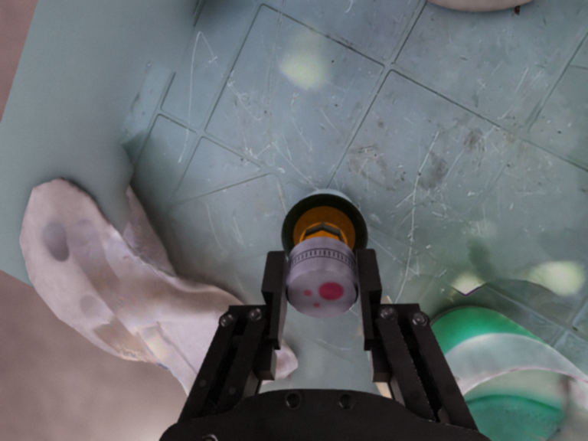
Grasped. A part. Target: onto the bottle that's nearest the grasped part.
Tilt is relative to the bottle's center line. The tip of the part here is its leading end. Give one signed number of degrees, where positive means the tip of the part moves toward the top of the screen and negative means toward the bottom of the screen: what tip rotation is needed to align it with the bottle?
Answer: -26
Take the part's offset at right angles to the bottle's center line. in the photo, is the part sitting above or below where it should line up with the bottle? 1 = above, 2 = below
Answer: 2
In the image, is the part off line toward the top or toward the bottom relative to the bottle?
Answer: Toward the bottom
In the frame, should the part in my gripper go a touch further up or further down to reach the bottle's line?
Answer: up
